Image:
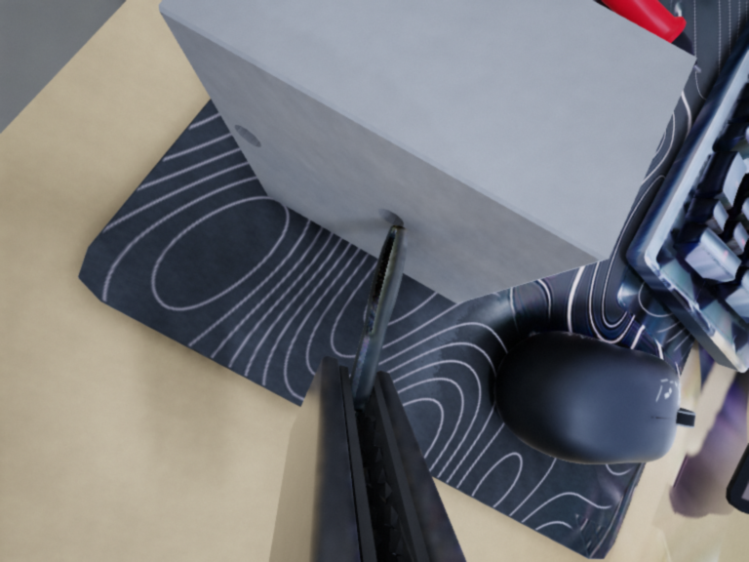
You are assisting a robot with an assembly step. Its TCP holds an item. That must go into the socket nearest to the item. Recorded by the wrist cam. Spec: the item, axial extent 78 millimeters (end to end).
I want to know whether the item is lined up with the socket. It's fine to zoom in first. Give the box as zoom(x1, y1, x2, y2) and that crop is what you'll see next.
zoom(290, 180, 460, 350)
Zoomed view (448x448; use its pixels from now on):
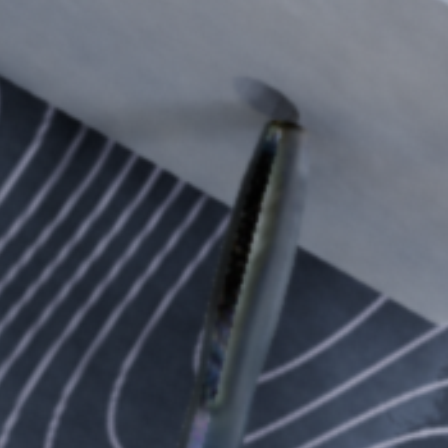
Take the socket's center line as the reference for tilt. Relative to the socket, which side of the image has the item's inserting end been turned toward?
Left
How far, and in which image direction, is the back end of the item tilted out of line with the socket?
14° to the right
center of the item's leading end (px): (288,131)
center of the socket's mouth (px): (265,99)
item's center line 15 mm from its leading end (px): (251,272)
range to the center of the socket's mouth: 9.0 cm
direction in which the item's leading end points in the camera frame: [0.25, -0.94, 0.22]
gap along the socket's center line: 0.2 cm
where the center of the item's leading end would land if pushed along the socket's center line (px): (297,114)
